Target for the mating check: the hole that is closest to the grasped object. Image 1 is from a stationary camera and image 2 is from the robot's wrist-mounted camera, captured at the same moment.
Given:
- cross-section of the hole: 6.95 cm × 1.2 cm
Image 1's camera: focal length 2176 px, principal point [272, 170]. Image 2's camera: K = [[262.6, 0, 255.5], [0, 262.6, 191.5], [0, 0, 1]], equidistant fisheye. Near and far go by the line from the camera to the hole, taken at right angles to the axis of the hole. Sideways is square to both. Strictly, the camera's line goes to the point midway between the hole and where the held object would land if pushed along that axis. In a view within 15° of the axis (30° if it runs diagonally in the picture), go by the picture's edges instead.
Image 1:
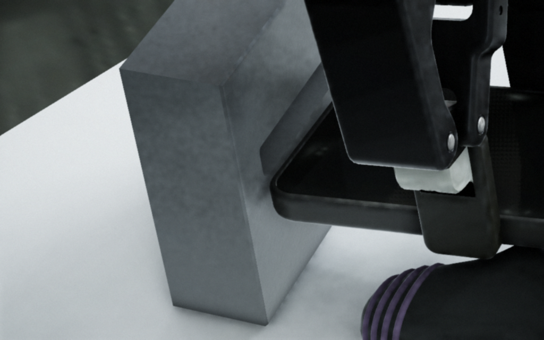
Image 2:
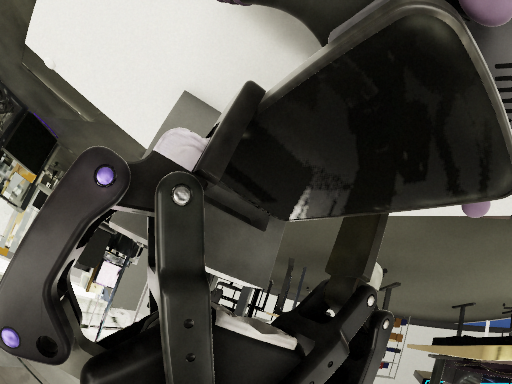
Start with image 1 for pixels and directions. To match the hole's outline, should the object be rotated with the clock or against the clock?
against
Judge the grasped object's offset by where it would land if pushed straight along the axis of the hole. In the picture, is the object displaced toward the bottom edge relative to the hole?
Yes
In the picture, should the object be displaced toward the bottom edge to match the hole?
No
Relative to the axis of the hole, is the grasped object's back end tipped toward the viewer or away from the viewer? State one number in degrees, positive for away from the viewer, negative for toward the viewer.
-3
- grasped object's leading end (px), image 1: [308, 145]
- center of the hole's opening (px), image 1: [310, 95]
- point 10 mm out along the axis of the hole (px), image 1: [340, 100]
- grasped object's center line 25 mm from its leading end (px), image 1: [383, 151]
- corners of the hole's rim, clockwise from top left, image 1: [354, 15], [358, 46], [264, 181], [258, 149]
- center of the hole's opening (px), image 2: [220, 198]
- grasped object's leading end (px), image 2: [242, 188]
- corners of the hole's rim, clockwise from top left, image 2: [172, 160], [270, 215], [265, 232], [162, 178]
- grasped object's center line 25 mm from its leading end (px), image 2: [263, 181]
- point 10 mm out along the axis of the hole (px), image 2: [228, 195]
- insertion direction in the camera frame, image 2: [-0.52, 0.21, 0.83]
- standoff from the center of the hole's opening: 1.9 mm
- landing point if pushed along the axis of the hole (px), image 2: [240, 189]
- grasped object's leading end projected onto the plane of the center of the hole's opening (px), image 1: [302, 144]
